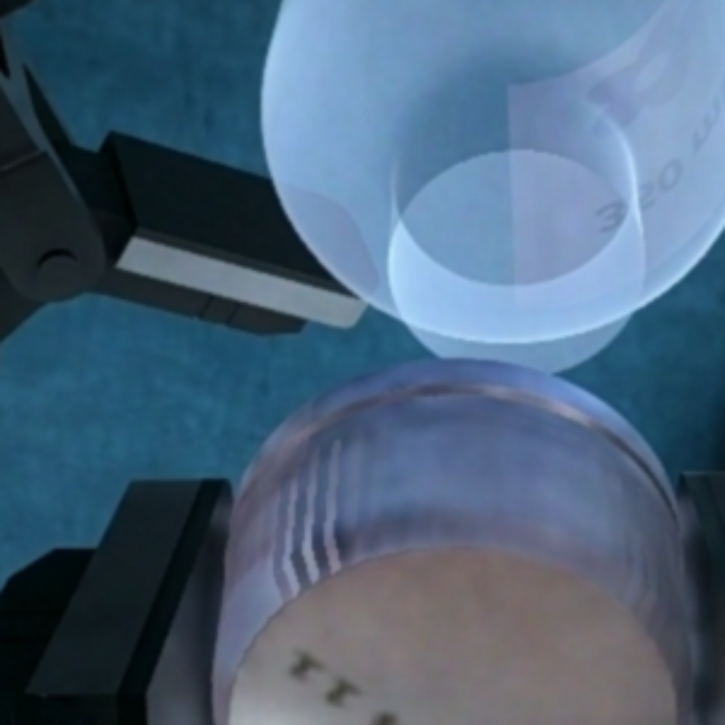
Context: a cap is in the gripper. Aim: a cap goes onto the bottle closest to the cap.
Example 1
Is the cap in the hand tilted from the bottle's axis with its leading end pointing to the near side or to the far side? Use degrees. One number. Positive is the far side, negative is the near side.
-4

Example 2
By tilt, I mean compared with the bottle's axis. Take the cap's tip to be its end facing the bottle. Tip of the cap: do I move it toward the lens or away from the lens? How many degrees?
Away from the lens, 4°

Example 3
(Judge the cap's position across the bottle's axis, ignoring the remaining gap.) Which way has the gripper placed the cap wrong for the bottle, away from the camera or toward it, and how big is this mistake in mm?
Toward the camera, 5 mm.

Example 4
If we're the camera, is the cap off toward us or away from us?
toward us

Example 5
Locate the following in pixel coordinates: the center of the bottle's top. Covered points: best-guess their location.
(517, 267)

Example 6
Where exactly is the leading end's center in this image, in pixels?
(454, 544)

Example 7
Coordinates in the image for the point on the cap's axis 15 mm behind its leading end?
(455, 693)

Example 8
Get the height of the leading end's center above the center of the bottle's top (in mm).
51 mm

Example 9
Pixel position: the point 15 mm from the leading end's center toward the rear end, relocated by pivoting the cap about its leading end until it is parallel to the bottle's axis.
(456, 680)

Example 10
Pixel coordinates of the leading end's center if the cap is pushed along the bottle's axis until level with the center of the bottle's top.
(452, 223)

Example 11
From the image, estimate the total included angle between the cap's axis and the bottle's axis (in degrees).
4°
